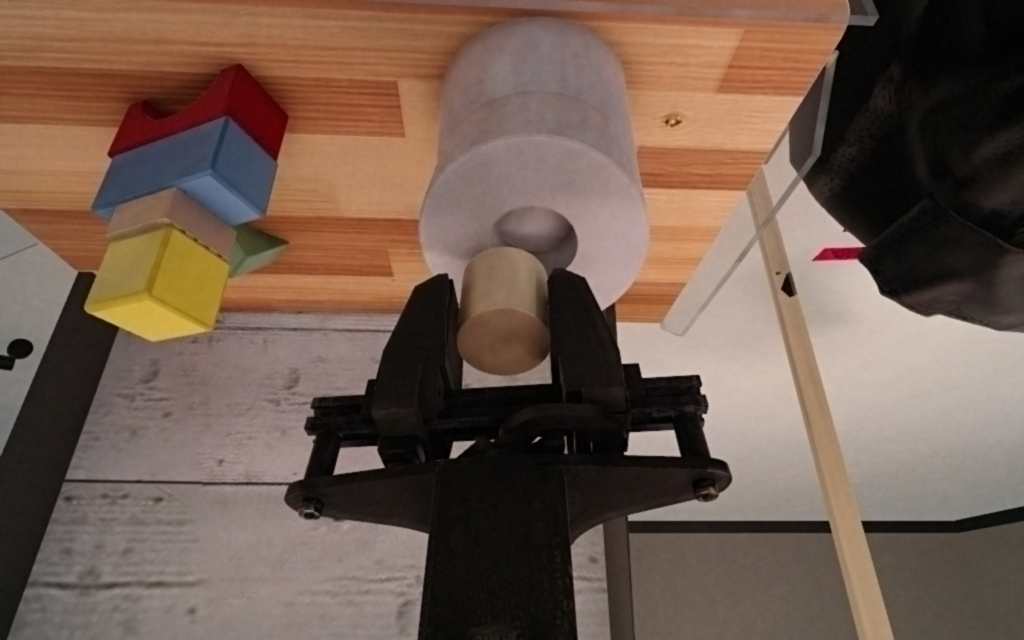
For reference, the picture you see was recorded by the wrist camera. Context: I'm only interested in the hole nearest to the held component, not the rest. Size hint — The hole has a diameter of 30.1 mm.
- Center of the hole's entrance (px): (532,244)
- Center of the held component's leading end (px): (505,280)
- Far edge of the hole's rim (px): (528,280)
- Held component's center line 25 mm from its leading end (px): (504,333)
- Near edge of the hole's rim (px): (537,205)
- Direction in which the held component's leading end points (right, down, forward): [0.00, -0.67, 0.74]
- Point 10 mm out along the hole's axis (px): (531,262)
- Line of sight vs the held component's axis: 38°
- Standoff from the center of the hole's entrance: 11.6 mm
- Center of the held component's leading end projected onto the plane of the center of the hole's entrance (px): (507,260)
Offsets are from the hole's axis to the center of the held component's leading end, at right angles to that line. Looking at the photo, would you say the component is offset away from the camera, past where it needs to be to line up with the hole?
Yes
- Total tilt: 4°
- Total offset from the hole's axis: 10.6 mm
